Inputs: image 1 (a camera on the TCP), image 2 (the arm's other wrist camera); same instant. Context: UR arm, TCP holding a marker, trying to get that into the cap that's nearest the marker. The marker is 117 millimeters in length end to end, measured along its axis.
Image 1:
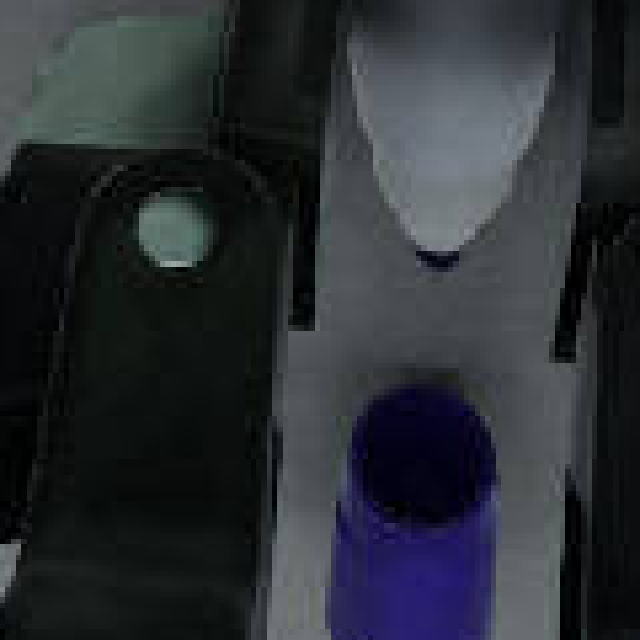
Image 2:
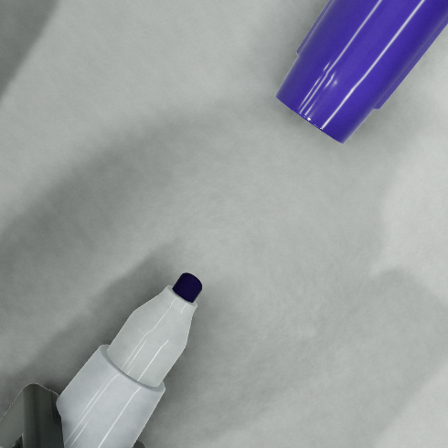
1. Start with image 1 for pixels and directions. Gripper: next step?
It's lined up and straight, so slide it straight in.
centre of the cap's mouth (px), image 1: [422, 456]
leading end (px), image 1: [441, 257]
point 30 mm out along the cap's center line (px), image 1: [437, 279]
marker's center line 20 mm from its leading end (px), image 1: [451, 123]
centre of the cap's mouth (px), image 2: [308, 120]
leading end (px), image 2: [195, 275]
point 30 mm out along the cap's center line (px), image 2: [207, 261]
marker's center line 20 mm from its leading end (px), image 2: [136, 361]
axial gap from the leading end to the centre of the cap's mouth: 33.3 mm
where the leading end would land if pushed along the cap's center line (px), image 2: [307, 119]
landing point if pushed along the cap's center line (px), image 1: [424, 456]
